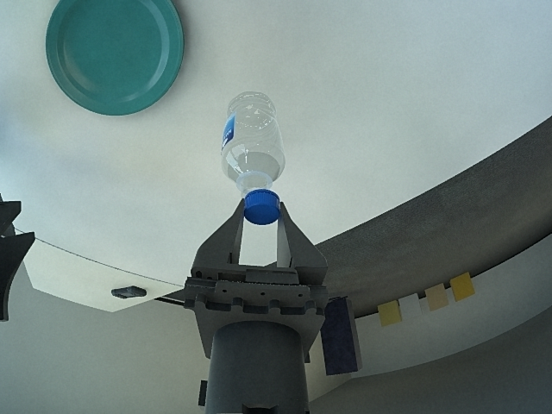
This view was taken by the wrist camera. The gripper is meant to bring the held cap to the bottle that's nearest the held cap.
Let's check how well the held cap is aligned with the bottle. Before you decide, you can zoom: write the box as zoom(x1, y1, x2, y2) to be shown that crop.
zoom(210, 140, 310, 240)
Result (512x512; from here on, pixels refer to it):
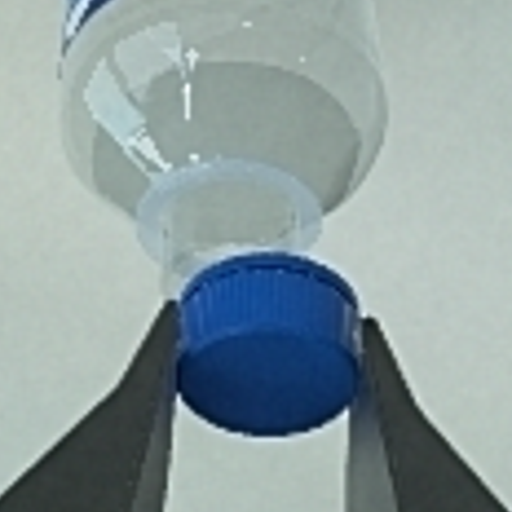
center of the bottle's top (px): [231, 284]
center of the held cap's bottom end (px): [268, 313]
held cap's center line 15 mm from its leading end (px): [267, 386]
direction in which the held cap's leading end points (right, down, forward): [-0.03, -0.78, 0.63]
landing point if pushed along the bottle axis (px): [267, 293]
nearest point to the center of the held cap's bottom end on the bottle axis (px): [233, 305]
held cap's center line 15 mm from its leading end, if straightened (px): [274, 390]

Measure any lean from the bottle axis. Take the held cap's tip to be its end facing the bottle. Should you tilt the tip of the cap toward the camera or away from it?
toward

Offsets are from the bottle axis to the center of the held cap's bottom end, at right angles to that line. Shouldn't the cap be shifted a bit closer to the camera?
Yes

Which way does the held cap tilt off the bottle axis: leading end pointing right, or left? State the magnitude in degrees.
right, 4 degrees

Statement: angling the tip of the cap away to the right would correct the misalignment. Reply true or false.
false
